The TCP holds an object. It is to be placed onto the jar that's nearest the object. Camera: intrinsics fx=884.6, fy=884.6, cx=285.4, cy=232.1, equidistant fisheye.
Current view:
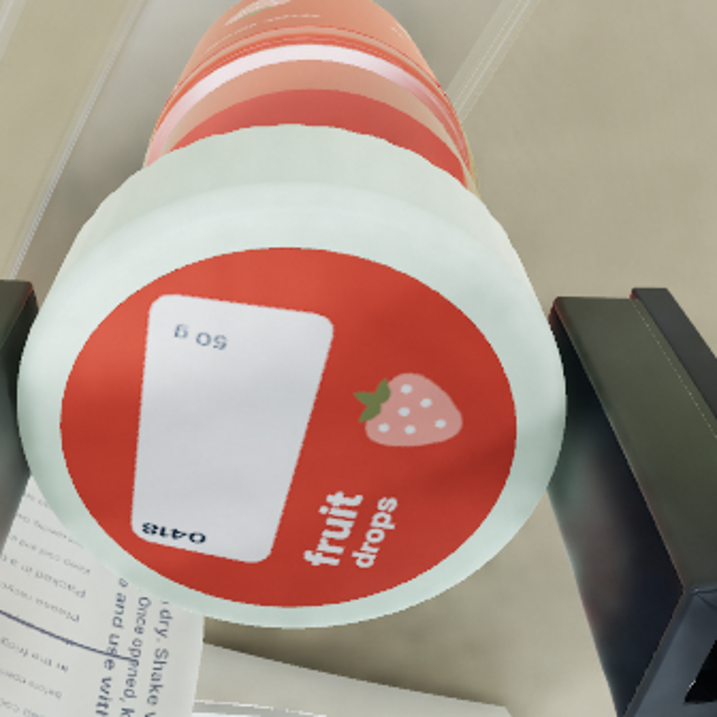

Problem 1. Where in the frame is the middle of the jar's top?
(310, 266)

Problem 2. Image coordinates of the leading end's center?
(292, 357)

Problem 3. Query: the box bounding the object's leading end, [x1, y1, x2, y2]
[53, 123, 533, 532]

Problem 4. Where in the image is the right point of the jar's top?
(491, 261)

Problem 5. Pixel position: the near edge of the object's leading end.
(284, 122)

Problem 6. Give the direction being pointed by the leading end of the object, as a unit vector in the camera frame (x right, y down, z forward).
[0.02, -0.42, 0.91]

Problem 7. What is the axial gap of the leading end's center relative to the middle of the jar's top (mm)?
18.1

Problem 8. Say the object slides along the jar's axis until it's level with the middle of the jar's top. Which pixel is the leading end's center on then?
(292, 284)

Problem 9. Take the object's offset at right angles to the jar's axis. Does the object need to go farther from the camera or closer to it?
Closer to the camera, by 2.5 mm.

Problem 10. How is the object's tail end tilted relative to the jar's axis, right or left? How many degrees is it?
1° left

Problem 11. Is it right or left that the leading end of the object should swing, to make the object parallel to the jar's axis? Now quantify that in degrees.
1° left

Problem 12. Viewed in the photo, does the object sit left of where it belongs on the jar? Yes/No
Yes

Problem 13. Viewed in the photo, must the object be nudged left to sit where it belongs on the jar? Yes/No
No
